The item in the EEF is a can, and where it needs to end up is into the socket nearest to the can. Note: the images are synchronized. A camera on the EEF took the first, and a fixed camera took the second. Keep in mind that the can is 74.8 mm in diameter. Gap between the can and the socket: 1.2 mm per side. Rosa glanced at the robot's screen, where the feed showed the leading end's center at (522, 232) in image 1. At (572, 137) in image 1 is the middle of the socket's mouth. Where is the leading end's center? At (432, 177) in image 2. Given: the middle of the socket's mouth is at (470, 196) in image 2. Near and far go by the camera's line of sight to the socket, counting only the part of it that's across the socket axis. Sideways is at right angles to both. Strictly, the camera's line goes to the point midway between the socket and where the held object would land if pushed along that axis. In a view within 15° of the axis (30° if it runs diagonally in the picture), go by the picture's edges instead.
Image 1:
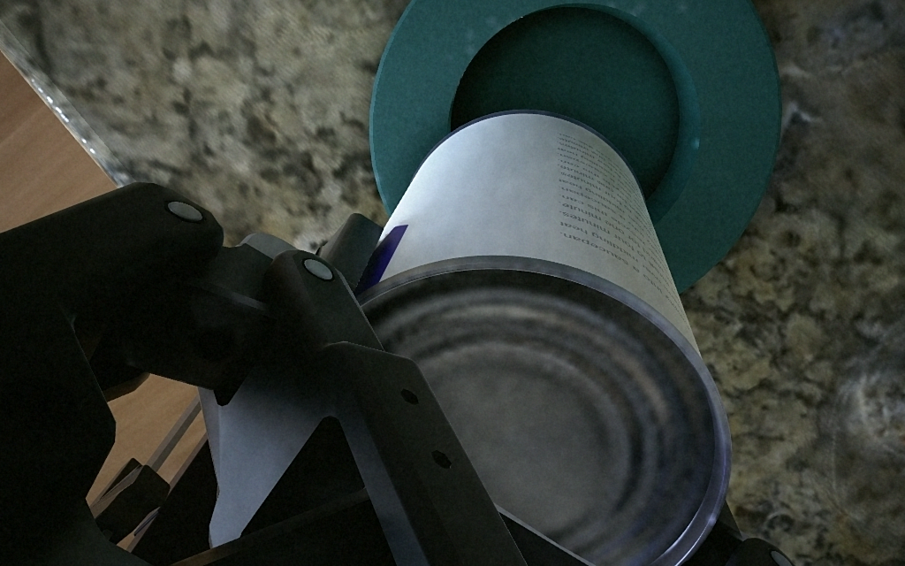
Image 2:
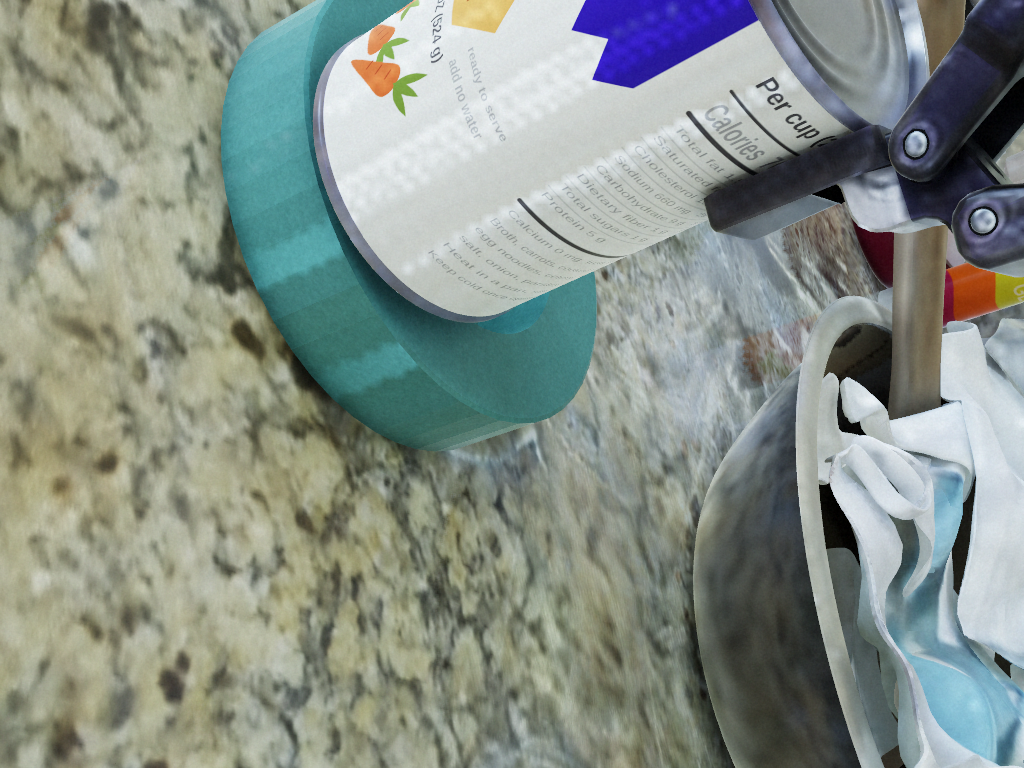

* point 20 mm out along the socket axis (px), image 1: (580, 146)
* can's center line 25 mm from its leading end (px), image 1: (519, 264)
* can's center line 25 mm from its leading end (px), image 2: (506, 135)
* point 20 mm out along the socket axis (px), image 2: (531, 168)
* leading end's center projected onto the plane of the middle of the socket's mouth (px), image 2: (401, 191)
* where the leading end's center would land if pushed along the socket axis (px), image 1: (520, 224)
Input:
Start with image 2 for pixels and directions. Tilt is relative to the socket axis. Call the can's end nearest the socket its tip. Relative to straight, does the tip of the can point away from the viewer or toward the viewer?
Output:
away
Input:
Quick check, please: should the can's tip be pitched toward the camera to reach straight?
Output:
Yes
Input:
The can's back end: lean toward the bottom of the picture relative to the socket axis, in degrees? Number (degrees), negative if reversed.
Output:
-3
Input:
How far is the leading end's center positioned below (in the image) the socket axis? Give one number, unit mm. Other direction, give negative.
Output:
-8
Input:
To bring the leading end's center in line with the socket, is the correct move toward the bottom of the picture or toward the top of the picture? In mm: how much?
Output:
8 mm down
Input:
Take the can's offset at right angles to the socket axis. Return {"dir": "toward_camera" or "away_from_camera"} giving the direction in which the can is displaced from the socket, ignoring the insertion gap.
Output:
{"dir": "toward_camera"}
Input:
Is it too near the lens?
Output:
Yes
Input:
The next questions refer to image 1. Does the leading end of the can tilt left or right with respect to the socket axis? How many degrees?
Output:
5 degrees right
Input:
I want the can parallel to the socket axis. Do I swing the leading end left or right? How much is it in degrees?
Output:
5 degrees left
